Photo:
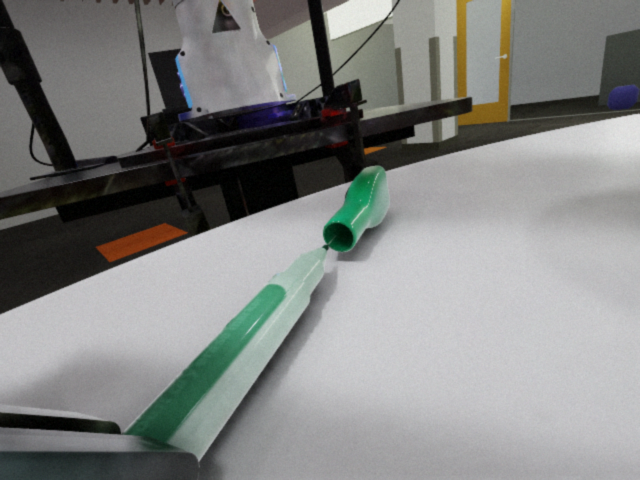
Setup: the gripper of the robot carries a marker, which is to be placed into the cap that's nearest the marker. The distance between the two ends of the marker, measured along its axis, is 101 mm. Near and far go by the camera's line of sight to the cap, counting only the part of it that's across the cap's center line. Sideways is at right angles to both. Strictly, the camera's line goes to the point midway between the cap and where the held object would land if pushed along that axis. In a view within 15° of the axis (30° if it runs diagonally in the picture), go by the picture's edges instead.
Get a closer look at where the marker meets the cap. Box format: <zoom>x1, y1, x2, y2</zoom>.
<zoom>300, 210, 400, 310</zoom>
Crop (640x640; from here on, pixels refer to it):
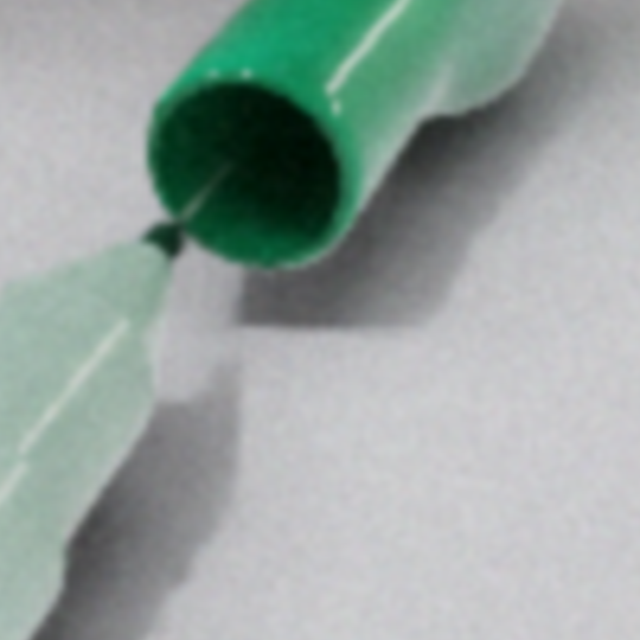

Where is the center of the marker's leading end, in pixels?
x=182, y=219

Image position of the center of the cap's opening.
x=247, y=172

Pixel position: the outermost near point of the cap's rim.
x=299, y=105

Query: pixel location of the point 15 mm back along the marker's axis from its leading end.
x=48, y=382

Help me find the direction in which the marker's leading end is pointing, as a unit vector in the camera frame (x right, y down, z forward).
[0.38, -0.42, 0.83]

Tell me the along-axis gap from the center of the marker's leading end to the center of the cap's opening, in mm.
2 mm

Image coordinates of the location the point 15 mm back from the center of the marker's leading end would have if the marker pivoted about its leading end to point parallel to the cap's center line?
x=48, y=389

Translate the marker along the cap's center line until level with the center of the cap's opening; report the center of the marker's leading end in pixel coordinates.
x=201, y=195

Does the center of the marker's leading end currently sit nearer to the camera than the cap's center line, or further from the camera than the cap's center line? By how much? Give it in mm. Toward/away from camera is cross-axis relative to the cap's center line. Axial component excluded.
further, 3 mm

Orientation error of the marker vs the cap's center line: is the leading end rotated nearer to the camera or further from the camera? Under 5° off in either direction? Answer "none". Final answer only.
none

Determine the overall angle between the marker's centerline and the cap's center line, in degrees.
1°

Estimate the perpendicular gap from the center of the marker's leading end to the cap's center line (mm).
3 mm
